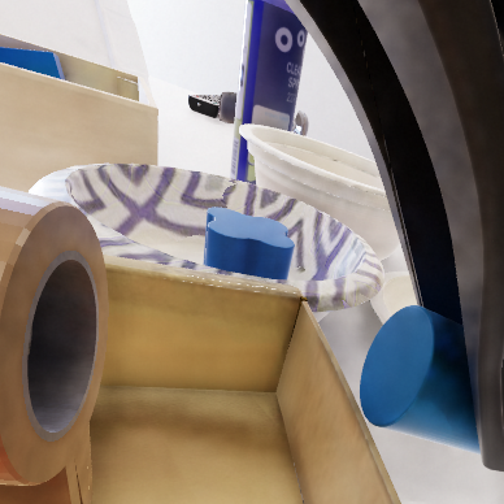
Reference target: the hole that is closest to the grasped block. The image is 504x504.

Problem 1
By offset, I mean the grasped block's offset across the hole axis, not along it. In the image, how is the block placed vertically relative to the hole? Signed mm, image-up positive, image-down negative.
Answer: +6.1 mm
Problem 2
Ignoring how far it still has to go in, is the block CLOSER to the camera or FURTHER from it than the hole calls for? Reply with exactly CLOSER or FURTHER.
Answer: FURTHER
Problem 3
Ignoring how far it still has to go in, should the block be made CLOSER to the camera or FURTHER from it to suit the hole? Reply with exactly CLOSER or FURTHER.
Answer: CLOSER
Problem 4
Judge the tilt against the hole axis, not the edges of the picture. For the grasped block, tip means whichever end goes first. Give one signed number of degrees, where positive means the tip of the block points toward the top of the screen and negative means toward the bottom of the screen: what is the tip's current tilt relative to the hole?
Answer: 9.0
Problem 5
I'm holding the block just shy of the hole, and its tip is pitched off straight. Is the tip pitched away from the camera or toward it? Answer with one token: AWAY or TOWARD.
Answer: TOWARD
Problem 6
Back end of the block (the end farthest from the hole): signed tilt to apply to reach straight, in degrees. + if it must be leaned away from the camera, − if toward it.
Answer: -6.9°
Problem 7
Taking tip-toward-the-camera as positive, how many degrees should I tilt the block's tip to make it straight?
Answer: -6.9 degrees
